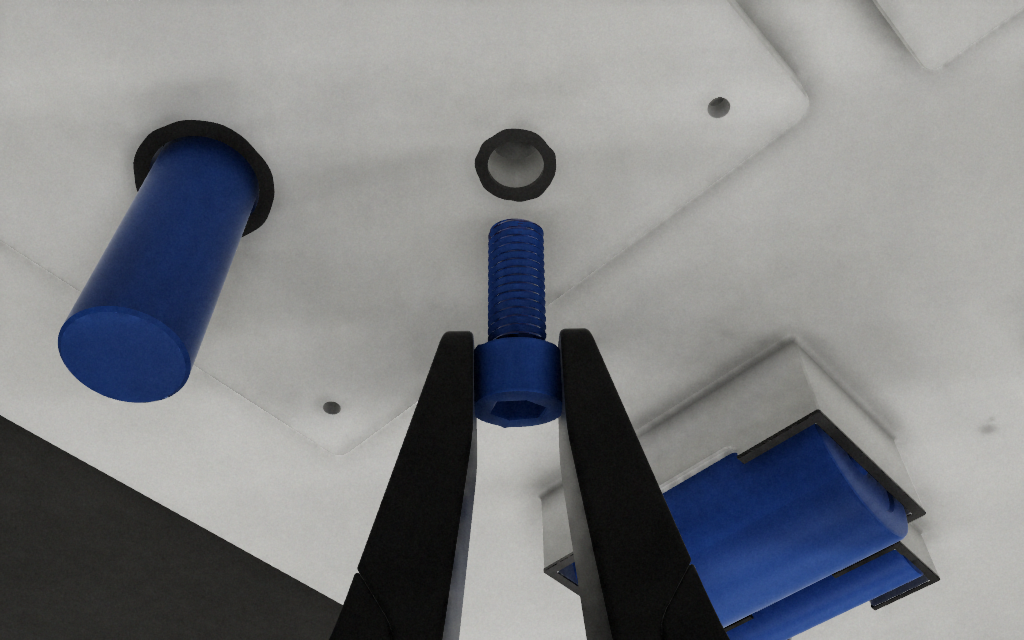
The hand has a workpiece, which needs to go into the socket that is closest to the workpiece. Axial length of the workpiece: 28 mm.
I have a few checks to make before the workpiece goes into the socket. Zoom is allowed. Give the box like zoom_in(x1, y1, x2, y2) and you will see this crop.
zoom_in(380, 100, 710, 430)
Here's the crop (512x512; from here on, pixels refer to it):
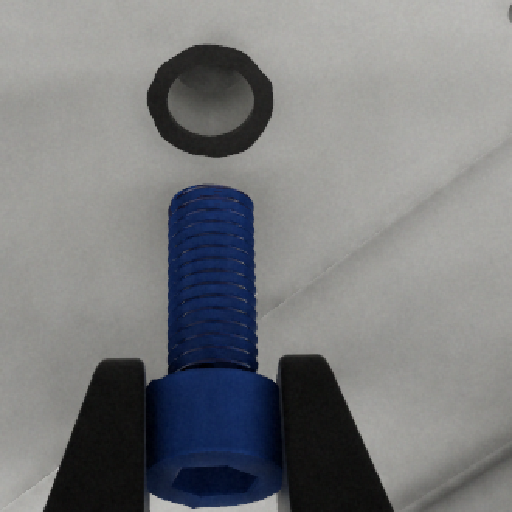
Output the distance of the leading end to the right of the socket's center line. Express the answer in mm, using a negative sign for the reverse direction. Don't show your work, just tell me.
0
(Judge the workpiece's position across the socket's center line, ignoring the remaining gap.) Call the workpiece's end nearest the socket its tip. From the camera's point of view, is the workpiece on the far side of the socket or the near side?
The far side
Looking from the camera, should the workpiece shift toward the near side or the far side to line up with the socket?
Near side
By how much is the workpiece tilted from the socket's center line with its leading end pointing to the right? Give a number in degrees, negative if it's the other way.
1
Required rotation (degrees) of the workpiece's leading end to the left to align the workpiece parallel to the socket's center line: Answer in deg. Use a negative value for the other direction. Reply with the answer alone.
1
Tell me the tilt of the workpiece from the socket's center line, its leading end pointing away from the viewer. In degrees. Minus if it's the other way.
-23
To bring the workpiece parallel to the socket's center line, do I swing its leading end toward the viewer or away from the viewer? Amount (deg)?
23° away
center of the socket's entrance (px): (210, 102)
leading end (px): (210, 204)
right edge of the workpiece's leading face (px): (254, 204)
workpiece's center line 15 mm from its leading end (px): (212, 345)
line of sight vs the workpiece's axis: 57°
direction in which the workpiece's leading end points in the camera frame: [-0.01, -0.88, 0.47]
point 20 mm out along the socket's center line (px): (213, 213)
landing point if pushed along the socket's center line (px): (209, 124)
